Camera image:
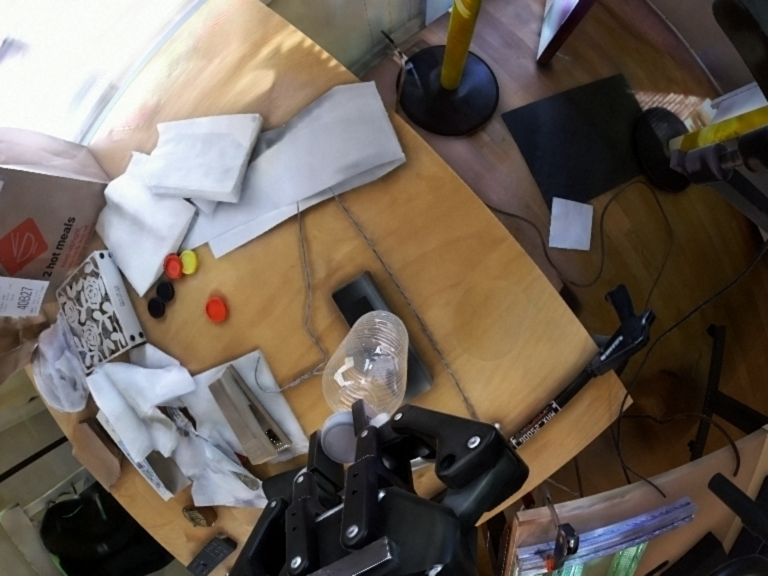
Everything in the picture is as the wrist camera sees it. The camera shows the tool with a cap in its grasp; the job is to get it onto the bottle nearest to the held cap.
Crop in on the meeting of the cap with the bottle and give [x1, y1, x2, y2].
[290, 350, 410, 470]
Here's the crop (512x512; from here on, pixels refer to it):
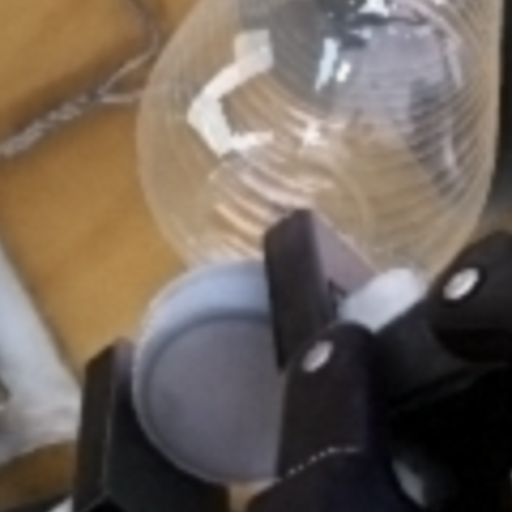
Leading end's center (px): [245, 356]
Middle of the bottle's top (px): [283, 233]
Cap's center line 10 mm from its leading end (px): [240, 391]
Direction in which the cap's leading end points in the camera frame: [-0.04, -0.05, 1.00]
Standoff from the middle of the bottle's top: 34 mm
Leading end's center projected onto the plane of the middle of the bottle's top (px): [282, 246]
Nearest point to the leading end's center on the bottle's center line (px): [246, 342]
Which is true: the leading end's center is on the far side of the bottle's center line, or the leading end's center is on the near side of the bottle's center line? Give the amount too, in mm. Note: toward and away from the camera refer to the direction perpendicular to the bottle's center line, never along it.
Far side, 2 mm
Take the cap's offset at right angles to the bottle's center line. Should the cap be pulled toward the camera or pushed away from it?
pulled
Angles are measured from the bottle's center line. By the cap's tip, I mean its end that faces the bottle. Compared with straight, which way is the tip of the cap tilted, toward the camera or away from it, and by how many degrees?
Away from the camera, 5.5°
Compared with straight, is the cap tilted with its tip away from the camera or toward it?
It's tilted with its tip away from the camera.
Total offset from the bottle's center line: 2 mm
